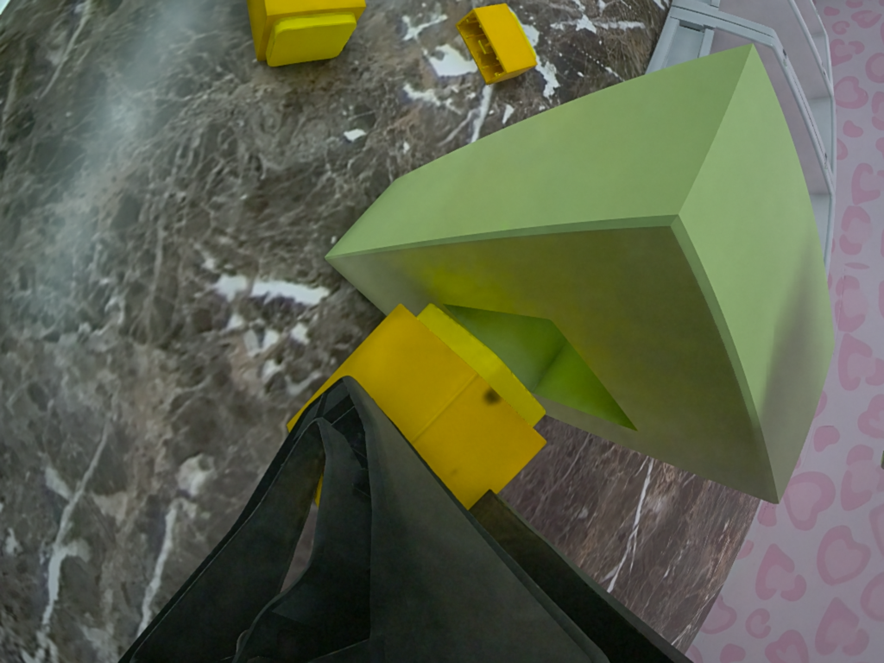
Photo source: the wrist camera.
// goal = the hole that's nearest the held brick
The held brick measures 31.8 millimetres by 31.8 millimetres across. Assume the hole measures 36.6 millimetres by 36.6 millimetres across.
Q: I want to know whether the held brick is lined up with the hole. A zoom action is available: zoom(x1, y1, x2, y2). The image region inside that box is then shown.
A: zoom(360, 130, 800, 570)
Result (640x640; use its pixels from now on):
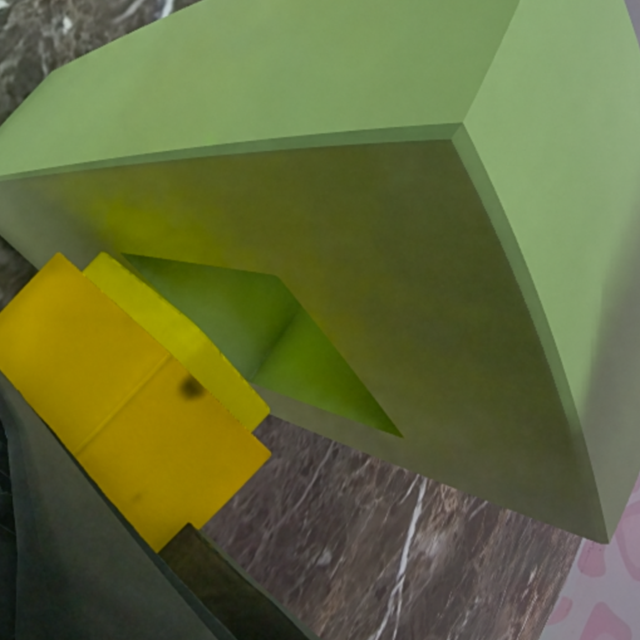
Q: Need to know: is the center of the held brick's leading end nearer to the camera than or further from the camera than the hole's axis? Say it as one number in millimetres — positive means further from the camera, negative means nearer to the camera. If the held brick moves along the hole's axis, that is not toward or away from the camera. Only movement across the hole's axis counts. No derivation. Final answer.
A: +2.1
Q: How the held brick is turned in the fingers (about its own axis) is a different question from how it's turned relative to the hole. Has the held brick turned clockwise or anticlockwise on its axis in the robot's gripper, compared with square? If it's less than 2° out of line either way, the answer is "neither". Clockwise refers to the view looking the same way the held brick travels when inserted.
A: clockwise
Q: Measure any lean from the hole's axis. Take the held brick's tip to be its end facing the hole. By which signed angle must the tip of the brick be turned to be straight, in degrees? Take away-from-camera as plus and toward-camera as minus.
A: +8.8°
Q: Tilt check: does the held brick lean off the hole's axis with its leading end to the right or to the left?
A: right
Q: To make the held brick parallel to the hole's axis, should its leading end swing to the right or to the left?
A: left
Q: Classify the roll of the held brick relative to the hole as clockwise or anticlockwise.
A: clockwise
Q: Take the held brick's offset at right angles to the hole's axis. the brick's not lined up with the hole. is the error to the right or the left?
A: to the left
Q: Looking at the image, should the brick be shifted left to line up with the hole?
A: No
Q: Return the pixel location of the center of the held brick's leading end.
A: (187, 330)
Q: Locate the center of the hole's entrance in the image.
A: (259, 342)
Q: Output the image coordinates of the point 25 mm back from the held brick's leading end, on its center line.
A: (71, 451)
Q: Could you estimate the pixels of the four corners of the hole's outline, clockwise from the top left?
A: (119, 252), (277, 275), (405, 439), (248, 381)
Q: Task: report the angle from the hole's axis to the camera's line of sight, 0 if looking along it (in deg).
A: 74.0°
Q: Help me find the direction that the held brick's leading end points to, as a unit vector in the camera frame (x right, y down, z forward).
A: [0.69, -0.72, 0.04]
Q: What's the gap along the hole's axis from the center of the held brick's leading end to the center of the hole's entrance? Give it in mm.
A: 4.3 mm
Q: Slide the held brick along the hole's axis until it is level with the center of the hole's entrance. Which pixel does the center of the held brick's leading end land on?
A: (203, 308)
